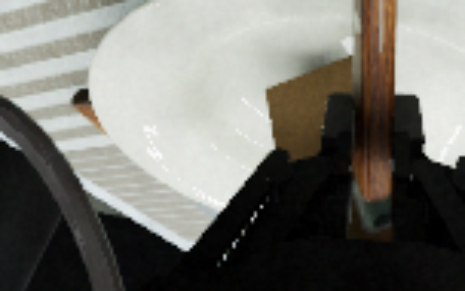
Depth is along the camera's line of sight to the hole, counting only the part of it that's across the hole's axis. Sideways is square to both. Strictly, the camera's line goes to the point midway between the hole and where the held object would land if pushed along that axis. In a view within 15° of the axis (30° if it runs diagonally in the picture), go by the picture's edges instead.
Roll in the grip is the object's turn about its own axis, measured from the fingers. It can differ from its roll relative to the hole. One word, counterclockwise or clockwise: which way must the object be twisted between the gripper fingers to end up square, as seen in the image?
clockwise

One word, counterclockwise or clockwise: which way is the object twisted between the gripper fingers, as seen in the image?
counterclockwise

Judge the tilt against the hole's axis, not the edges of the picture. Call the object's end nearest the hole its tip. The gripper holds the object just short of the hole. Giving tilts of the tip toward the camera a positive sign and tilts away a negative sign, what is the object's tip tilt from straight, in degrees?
+9°

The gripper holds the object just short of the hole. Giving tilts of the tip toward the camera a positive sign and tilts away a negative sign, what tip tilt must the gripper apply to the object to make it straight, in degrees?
-9°

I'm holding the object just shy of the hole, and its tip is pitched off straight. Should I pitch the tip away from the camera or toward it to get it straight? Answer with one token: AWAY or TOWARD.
AWAY

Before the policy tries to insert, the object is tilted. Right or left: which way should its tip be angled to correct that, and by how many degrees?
Right, 18 degrees

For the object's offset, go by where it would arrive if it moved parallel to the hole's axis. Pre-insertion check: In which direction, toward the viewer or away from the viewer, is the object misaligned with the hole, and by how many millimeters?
Away from the viewer, 2.5 mm

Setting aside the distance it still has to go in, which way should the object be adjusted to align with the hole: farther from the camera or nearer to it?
Nearer
